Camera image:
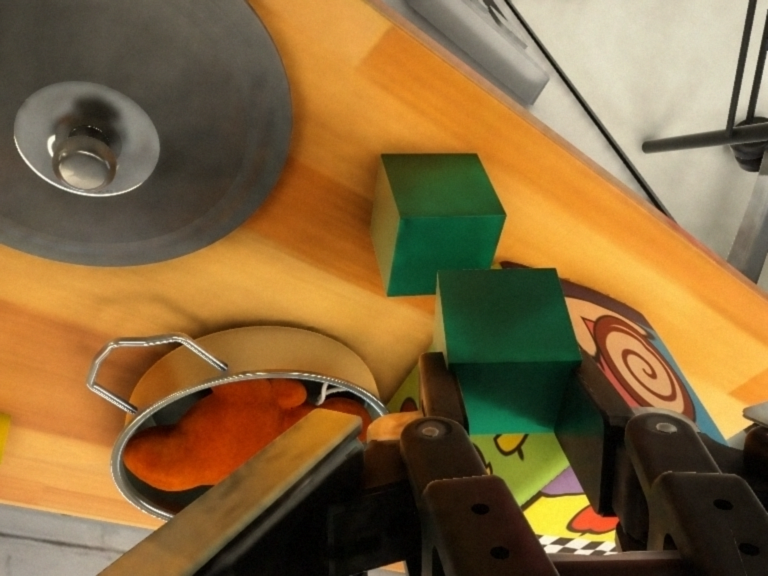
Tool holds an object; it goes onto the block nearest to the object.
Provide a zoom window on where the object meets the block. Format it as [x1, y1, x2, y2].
[300, 130, 600, 430]
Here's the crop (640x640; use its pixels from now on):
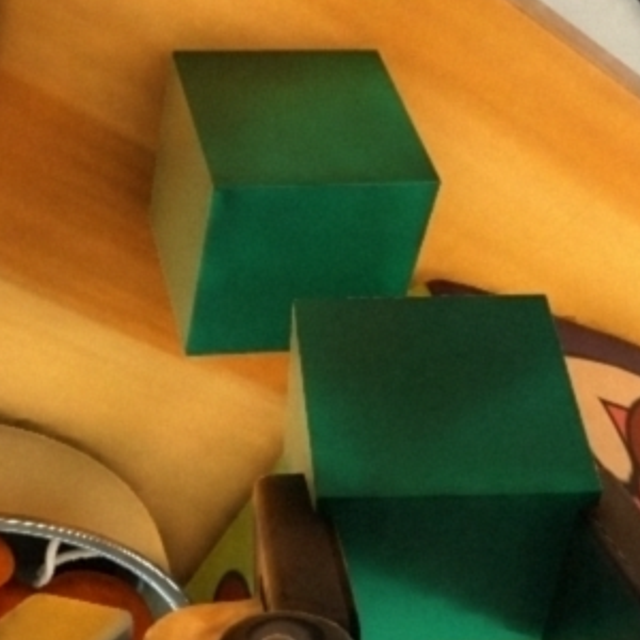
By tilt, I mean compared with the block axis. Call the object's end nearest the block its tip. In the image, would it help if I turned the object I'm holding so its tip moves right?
No
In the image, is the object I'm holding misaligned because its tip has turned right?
Yes
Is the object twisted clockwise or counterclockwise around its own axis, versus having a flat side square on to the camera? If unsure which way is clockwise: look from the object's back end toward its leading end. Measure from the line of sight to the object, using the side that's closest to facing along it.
clockwise
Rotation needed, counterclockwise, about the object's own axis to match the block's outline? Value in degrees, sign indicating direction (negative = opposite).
-7
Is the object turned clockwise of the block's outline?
No.
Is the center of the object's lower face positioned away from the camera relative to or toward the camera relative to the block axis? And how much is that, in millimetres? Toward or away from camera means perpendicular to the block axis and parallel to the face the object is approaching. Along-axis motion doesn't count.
away, 4.9 mm
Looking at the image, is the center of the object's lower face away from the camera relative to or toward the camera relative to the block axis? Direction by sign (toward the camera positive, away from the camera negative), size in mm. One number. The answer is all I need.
-4.9
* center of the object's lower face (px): (407, 379)
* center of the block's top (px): (309, 273)
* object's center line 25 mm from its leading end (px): (438, 546)
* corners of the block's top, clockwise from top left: (213, 185), (444, 180), (392, 349), (183, 359)
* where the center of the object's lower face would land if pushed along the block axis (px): (367, 279)
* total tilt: 9°
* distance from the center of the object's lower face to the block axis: 8.3 mm
